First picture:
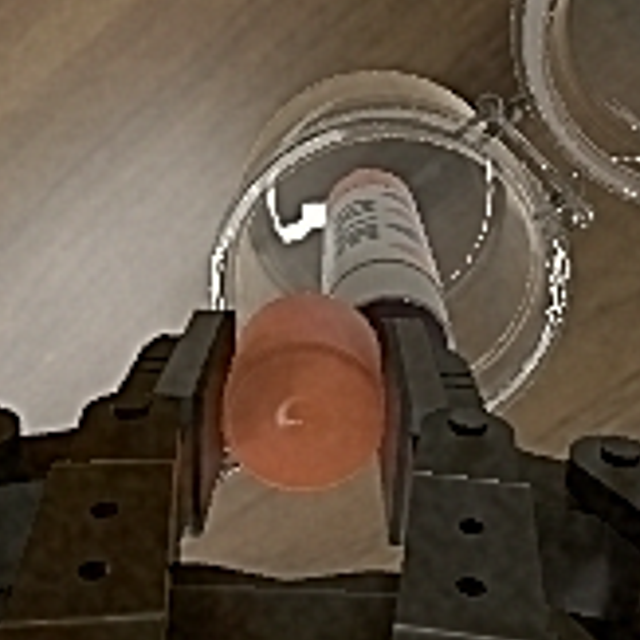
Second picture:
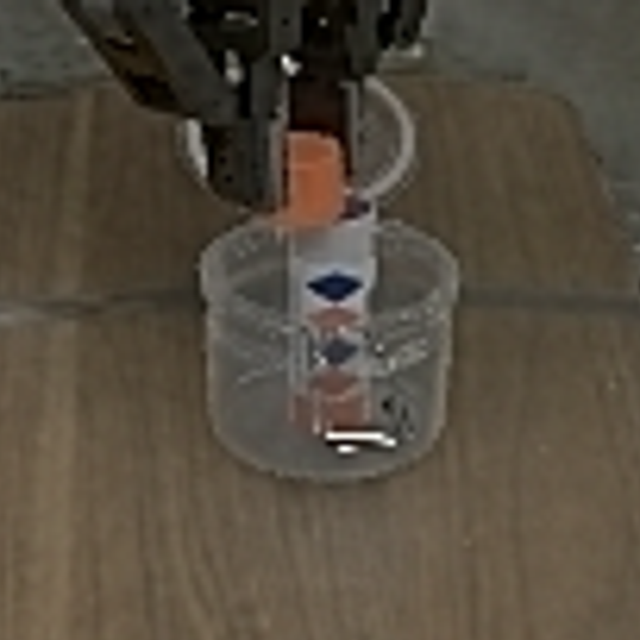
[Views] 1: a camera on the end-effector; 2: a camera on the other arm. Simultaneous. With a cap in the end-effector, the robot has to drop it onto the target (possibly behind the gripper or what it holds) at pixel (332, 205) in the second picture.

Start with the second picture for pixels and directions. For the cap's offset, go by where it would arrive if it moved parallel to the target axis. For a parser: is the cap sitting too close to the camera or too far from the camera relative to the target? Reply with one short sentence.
It is too close to the camera.
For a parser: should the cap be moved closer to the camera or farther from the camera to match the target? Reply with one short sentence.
It should be moved farther from the camera.
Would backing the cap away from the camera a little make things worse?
No
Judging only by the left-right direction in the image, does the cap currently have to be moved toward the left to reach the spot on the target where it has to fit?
No
